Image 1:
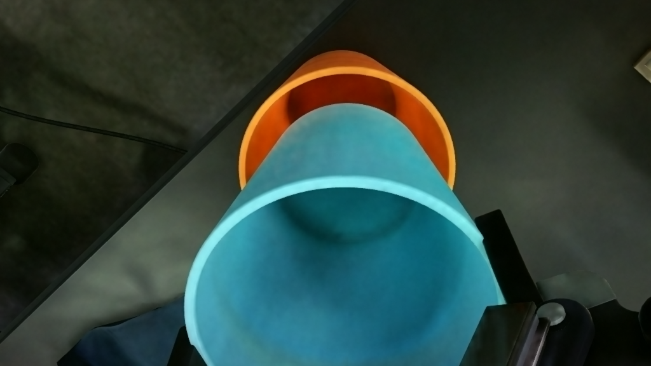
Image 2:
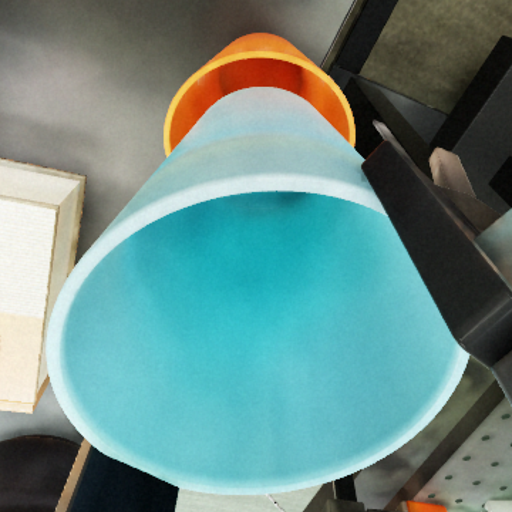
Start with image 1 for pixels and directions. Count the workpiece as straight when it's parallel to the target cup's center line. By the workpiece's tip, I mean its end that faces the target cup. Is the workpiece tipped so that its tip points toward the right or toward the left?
Its tip points toward the right.

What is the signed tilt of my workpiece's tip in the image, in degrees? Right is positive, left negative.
2°

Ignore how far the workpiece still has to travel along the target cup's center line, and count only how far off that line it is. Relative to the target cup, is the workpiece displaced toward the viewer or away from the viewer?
Toward the viewer

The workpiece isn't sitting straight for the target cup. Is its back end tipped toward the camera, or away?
Away

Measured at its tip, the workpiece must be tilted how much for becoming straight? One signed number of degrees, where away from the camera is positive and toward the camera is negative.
+2°
